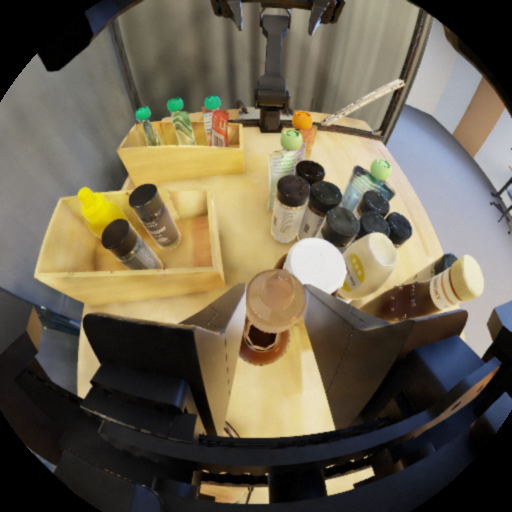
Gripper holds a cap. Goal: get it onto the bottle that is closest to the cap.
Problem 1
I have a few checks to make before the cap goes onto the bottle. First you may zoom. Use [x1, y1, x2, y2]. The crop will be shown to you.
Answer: [160, 240, 290, 370]
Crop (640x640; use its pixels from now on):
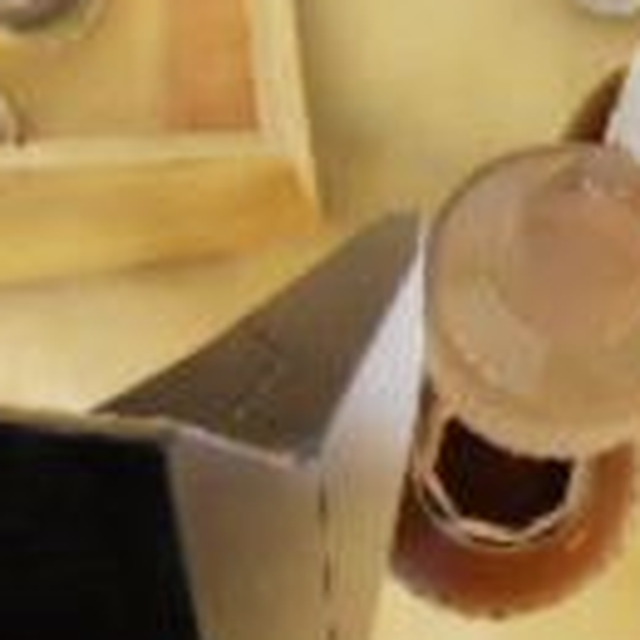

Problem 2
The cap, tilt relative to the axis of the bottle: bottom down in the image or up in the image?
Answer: Down

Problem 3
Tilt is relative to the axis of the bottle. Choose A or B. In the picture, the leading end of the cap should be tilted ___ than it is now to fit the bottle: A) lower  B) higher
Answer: B

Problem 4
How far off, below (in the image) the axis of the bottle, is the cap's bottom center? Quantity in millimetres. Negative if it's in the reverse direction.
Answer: -11.2

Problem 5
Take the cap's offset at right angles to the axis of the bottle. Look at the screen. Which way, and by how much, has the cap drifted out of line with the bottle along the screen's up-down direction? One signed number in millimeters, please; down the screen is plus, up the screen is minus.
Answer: -11.2 mm

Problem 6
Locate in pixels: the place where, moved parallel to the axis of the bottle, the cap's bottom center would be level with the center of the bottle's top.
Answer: x=536, y=374

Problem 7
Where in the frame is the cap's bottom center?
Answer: x=556, y=326

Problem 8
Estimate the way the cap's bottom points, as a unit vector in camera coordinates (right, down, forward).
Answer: [-0.03, 0.53, 0.85]

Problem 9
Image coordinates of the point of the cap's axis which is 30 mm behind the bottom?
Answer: x=594, y=216

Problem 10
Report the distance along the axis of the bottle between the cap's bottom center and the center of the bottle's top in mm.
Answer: Can't tell exactly when looking along the axis: about 27 to 43 mm. A look from the side would settle it.

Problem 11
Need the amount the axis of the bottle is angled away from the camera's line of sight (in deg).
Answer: 6°

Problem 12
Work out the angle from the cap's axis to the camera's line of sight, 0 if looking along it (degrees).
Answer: 19°

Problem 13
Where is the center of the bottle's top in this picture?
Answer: x=509, y=453
